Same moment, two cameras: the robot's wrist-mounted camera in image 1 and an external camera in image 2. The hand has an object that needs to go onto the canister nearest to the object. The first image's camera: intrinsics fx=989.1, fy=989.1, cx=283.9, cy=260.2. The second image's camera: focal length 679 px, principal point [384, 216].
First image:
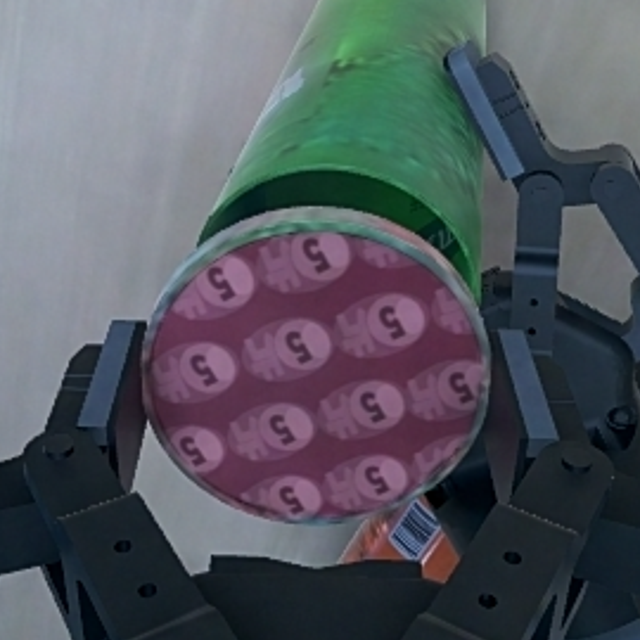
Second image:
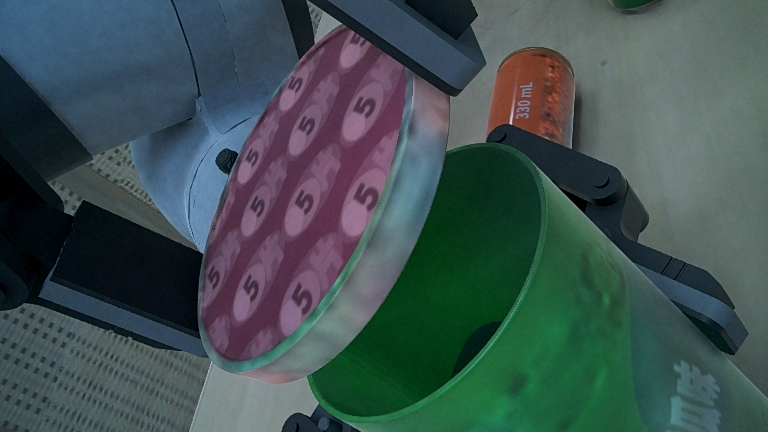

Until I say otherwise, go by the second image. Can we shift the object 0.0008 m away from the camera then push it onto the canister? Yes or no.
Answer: No. That move goes the wrong way. Swing the object's back end 12° up in the image, pivoting on its leading end. Shift the object 0.0008 m toward the camera. Then push it straight on.
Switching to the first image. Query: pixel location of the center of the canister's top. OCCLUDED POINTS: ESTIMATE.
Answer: [332, 296]
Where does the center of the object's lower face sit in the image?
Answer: [314, 364]
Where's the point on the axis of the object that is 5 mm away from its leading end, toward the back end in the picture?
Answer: [315, 377]
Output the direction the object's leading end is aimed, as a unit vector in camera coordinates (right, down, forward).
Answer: [0.02, -0.41, 0.91]
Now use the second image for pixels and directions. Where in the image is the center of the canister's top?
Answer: [410, 269]
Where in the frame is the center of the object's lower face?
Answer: [323, 200]
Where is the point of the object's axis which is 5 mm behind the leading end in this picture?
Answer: [301, 190]
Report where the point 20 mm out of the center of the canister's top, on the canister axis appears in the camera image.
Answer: [342, 216]
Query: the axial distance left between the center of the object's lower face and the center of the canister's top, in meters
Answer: 0.0249 m
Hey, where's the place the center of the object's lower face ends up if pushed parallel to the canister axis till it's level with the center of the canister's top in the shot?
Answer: [409, 266]
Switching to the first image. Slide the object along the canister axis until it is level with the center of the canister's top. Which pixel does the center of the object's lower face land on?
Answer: [332, 299]
